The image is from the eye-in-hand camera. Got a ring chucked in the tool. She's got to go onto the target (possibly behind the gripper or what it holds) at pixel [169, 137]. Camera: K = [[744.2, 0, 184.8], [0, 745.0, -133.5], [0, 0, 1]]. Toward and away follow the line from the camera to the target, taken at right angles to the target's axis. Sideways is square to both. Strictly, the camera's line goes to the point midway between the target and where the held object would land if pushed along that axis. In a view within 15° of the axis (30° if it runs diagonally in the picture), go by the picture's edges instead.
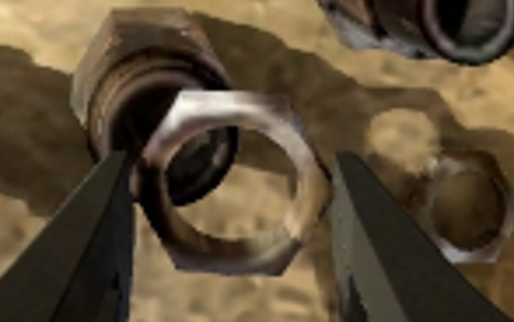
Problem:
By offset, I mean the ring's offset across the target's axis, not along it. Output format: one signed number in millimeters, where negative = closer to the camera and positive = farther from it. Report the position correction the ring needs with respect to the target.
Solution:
-7
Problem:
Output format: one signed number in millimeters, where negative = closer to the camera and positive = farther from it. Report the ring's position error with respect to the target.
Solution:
7
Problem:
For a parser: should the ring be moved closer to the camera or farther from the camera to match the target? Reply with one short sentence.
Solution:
It should be moved closer to the camera.
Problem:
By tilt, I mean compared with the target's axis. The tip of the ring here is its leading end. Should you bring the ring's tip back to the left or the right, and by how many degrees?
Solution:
The left, 13.7°
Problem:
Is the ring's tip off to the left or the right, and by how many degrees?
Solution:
The right, 13.7°
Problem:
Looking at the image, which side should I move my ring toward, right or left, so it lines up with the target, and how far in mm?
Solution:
Left, 6 mm
